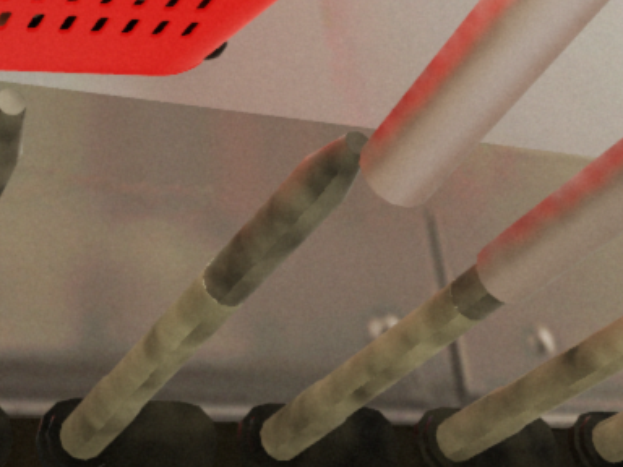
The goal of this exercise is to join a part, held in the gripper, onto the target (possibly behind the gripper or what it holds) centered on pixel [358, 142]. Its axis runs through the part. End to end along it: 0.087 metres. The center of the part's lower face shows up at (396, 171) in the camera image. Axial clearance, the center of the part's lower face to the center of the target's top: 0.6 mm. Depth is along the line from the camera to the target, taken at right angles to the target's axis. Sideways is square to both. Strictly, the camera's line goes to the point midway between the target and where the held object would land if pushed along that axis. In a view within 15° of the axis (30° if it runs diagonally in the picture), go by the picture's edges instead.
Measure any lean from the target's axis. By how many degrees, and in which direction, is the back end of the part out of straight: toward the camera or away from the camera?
3.8°, away from the camera
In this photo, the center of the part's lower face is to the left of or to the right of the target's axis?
Right
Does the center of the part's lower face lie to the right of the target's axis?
Yes
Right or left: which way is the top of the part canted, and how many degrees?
Left, 3.6 degrees
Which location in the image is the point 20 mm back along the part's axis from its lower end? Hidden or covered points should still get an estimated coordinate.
(464, 91)
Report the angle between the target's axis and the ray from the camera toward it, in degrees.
40.7
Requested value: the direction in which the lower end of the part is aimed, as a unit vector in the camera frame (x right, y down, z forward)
[-0.38, 0.63, 0.68]
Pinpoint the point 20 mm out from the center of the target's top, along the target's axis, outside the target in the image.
(424, 71)
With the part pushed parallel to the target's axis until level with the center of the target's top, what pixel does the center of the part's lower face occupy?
(394, 173)
